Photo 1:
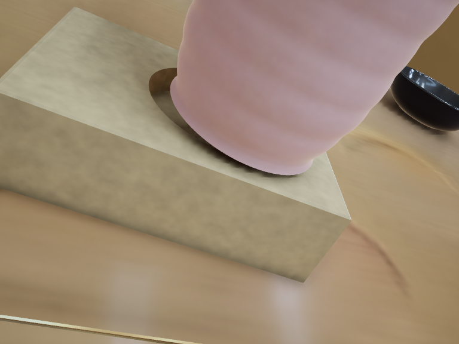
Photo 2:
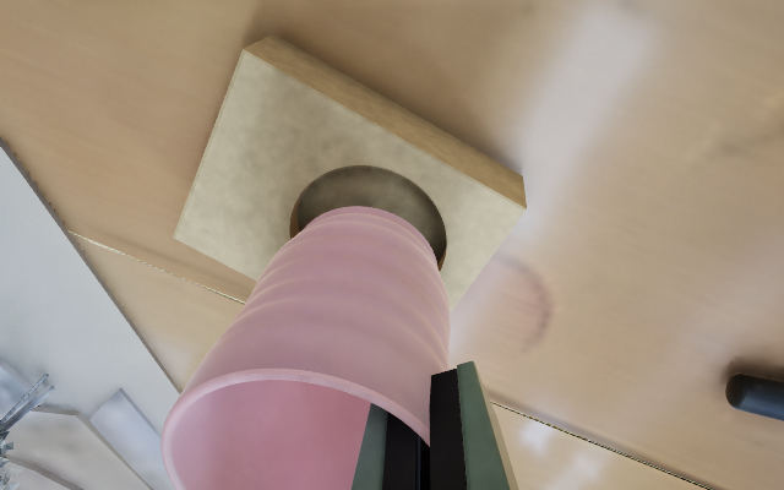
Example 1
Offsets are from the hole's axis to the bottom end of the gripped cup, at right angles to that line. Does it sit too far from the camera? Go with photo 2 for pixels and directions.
Yes.
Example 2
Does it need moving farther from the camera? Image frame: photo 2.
No.
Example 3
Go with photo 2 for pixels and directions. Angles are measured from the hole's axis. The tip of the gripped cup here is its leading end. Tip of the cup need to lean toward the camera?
No
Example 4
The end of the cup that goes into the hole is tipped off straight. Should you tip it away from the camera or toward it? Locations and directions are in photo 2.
away
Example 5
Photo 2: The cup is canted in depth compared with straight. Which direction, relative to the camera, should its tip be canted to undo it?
Away from the camera
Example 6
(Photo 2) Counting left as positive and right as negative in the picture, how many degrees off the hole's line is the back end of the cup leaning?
-2°
